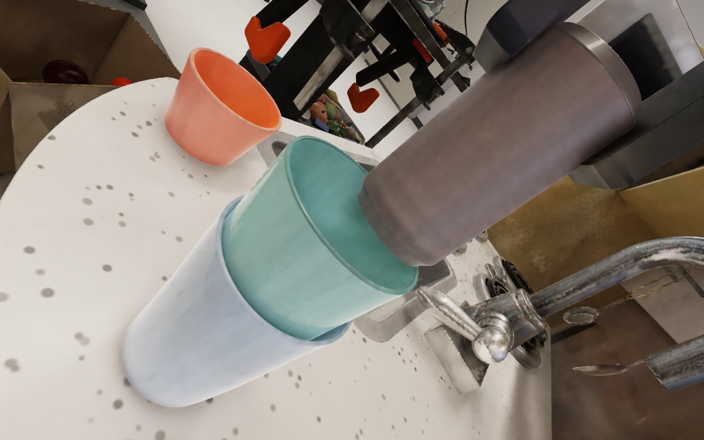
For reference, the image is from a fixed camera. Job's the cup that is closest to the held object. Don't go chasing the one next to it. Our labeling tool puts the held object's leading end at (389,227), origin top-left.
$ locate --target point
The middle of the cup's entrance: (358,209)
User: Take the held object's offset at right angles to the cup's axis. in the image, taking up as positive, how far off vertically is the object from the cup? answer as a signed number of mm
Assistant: -8.2 mm
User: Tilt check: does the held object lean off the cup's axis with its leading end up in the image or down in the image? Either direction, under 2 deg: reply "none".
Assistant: none
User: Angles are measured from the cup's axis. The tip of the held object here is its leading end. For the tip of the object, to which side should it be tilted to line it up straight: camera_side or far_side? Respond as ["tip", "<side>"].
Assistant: ["tip", "far_side"]
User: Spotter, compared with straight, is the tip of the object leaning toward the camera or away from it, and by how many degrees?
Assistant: Toward the camera, 4.2°
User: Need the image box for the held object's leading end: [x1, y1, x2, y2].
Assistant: [356, 188, 420, 269]
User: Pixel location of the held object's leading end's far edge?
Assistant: (398,218)
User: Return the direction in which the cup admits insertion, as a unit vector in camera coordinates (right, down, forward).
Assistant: [-0.72, 0.56, 0.42]
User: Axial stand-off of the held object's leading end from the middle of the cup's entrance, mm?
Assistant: 3.6 mm
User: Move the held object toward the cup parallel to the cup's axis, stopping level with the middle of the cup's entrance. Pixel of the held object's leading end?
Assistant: (378,234)
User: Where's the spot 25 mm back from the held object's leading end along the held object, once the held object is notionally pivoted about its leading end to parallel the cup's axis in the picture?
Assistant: (474,166)
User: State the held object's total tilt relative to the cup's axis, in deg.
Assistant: 4.4
